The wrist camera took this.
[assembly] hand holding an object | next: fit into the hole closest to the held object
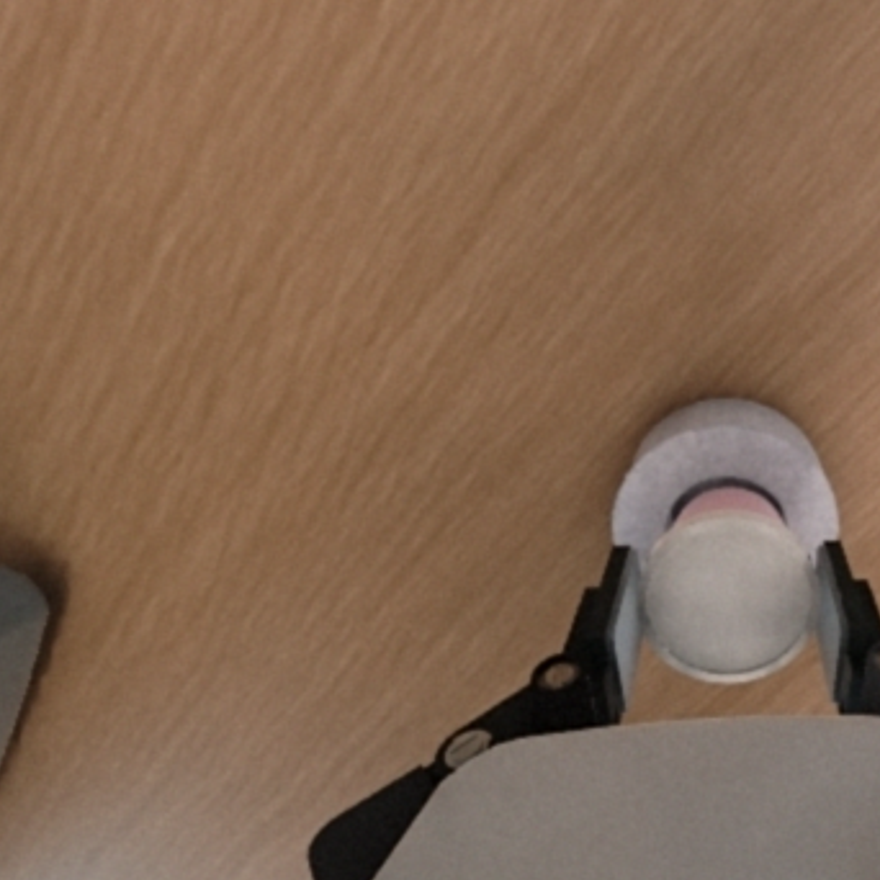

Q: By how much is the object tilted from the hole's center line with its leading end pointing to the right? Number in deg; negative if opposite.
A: 0

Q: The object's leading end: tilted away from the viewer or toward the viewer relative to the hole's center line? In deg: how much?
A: Away, 7 deg

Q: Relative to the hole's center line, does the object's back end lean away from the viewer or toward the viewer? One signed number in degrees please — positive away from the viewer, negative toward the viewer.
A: -7

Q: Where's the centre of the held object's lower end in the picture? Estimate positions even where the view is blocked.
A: (729, 540)

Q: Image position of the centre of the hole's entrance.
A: (726, 533)

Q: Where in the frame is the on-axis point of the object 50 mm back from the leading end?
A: (729, 604)

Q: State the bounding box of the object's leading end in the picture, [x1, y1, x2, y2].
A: [672, 487, 784, 591]

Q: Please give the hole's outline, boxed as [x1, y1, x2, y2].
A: [664, 476, 788, 585]

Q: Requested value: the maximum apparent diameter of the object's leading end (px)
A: 112 px

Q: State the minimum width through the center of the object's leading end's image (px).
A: 103 px

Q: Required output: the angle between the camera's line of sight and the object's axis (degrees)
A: 23 deg

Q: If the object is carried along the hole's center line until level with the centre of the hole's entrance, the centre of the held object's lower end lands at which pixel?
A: (729, 533)
